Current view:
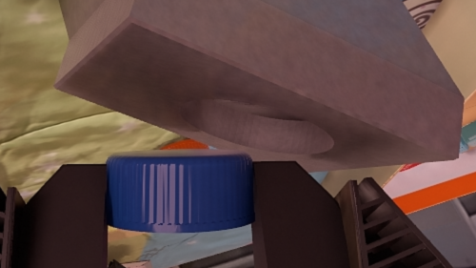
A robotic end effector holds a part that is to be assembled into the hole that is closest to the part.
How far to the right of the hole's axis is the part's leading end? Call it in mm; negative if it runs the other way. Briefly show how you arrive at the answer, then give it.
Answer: Leading end at (178, 152), hole at (254, 129)
Gap along the axis ≈ 9.0 mm
Pushed straight in, it lands at (189, 112)
Its miss has a component of 67.1 px to the left
Scale that way ≈ 4.59 px/mm
Offset = 67.1 / 4.59 = 14.6 mm
Answer: -14.6

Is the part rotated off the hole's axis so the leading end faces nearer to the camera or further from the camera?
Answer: Nearer

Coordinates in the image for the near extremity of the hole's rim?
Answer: (264, 106)

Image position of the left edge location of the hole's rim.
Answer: (178, 110)

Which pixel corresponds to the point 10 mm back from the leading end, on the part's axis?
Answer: (179, 199)

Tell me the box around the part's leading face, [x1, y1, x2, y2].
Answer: [106, 148, 251, 156]

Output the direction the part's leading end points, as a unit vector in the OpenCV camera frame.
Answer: [-0.02, -1.00, 0.08]

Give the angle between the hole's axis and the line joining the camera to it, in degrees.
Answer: 74

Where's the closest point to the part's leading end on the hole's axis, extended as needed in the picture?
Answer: (245, 169)

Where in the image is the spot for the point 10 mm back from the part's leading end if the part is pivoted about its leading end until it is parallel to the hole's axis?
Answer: (166, 197)

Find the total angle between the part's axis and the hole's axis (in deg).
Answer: 21
